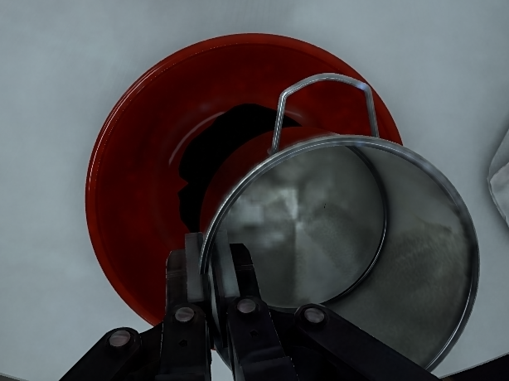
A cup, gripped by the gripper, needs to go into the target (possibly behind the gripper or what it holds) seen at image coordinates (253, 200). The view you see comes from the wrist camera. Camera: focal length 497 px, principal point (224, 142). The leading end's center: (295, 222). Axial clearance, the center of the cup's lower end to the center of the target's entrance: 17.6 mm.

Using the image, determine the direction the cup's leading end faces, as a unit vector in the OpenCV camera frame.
[-0.09, -0.13, 0.99]
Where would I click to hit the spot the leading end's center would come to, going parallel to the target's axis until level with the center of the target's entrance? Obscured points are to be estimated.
(286, 211)
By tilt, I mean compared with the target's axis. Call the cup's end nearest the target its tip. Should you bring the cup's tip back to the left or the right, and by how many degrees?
The left, 2°
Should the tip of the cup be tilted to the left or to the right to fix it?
The tip should be tilted to the left.
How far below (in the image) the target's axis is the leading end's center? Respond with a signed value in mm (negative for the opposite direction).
+6
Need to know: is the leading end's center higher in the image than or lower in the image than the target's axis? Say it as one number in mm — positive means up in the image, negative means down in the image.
-6
